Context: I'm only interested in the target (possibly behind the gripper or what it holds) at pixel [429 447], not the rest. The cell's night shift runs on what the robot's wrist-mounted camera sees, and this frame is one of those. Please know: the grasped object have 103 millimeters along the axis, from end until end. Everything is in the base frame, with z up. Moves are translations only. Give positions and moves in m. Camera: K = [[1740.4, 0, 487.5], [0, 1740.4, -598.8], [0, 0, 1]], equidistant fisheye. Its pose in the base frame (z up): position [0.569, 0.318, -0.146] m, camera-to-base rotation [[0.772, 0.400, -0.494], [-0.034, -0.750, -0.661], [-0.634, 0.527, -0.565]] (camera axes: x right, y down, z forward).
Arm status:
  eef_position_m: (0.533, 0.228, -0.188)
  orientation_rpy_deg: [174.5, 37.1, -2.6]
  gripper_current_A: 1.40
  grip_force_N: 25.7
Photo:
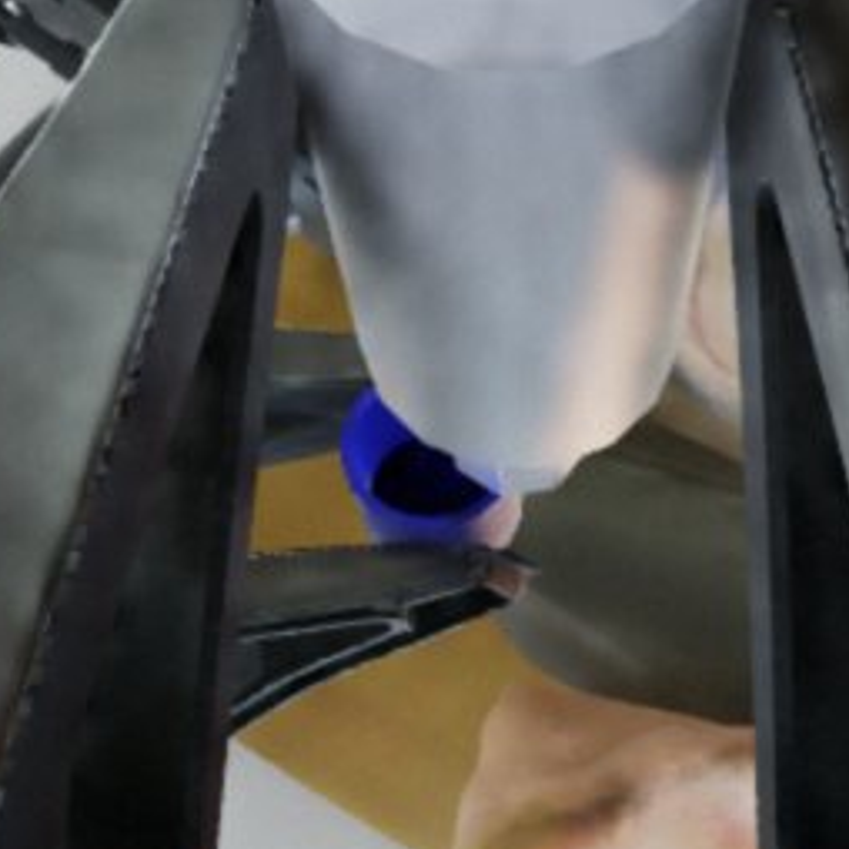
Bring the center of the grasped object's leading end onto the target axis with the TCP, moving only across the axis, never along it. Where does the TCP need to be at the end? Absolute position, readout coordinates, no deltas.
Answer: (0.526, 0.228, -0.183)

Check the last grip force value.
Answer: 25.7 N
